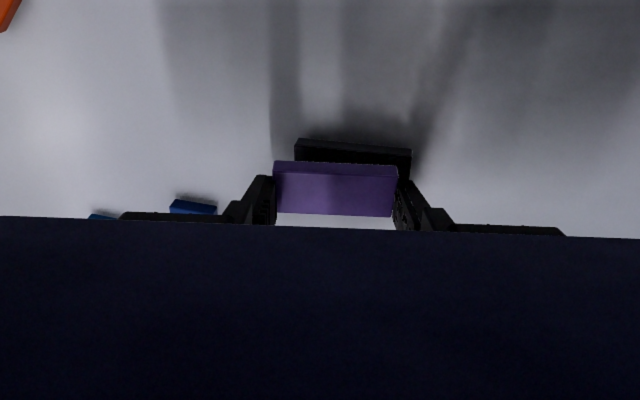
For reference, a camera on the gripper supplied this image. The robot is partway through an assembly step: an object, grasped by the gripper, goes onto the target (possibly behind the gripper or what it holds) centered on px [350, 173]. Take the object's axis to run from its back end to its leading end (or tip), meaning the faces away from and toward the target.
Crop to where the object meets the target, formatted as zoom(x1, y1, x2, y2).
zoom(260, 80, 480, 300)
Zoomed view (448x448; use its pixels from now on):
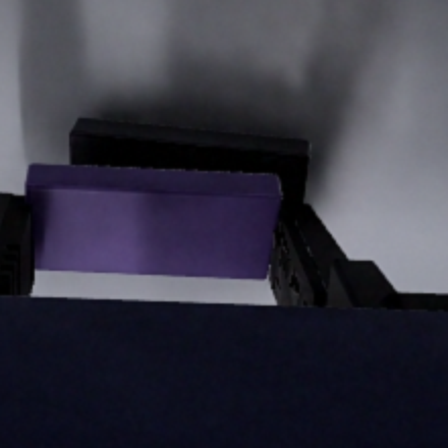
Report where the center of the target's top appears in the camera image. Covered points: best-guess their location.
[184, 191]
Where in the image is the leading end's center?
[150, 210]
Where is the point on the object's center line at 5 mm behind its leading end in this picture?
[150, 229]
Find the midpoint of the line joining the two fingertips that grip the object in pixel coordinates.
[149, 241]
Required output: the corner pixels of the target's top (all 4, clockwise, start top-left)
[66, 131], [311, 155], [298, 250], [69, 223]
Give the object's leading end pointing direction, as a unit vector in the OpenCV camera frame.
[0.02, -0.66, 0.75]
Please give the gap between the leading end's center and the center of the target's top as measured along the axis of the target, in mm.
7
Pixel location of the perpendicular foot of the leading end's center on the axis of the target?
[178, 212]
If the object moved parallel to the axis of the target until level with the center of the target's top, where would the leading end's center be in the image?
[157, 190]
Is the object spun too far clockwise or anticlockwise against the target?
clockwise
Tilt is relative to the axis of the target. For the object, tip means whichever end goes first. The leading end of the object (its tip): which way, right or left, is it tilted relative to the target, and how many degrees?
Left, 11°
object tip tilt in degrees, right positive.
-11
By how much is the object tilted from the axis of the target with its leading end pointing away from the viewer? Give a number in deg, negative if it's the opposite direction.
-4
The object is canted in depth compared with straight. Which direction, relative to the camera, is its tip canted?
Toward the camera
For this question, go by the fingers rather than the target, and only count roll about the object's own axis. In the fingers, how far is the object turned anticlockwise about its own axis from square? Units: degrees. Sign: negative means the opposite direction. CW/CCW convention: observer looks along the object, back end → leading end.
-1
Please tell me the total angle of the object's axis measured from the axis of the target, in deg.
11
